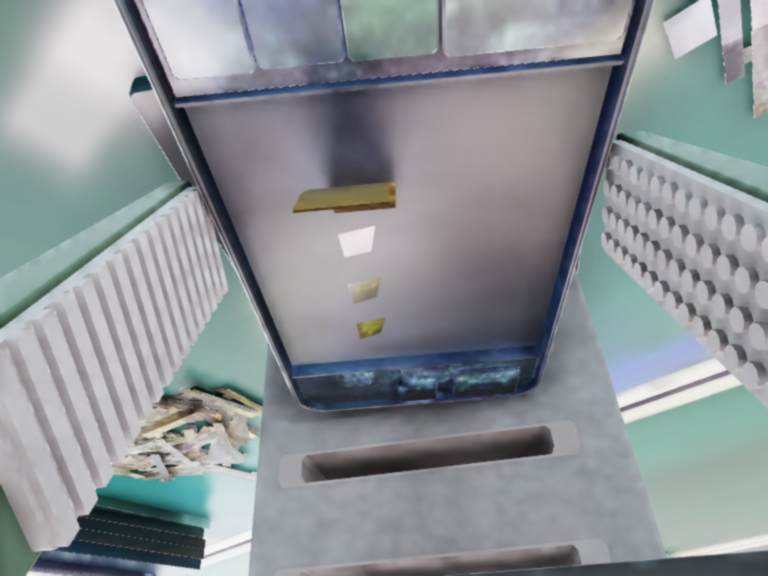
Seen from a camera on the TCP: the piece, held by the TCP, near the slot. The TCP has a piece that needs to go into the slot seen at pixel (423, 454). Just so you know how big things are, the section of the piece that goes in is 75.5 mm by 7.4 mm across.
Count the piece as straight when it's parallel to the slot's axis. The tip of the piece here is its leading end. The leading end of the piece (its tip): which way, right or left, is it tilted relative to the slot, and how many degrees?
Left, 7°

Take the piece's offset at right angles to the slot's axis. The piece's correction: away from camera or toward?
Toward the camera.

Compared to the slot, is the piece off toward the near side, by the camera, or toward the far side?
Toward the far side, 17.4 mm.
